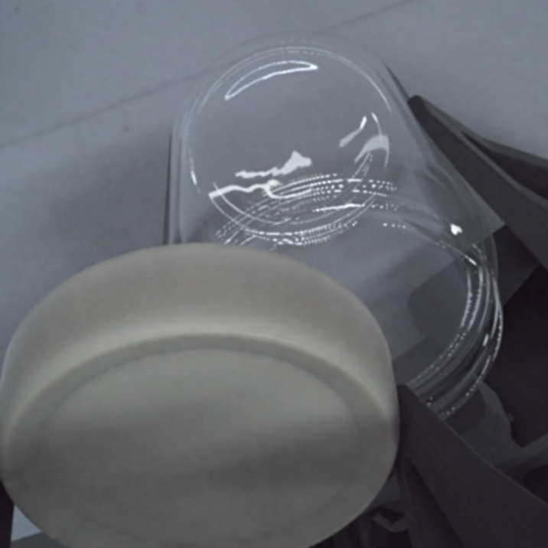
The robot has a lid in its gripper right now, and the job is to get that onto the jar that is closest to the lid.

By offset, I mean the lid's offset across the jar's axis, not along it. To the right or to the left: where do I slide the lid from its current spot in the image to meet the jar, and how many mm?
To the right, 32.6 mm

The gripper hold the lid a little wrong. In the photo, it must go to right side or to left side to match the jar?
Right side

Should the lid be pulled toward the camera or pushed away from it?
pulled
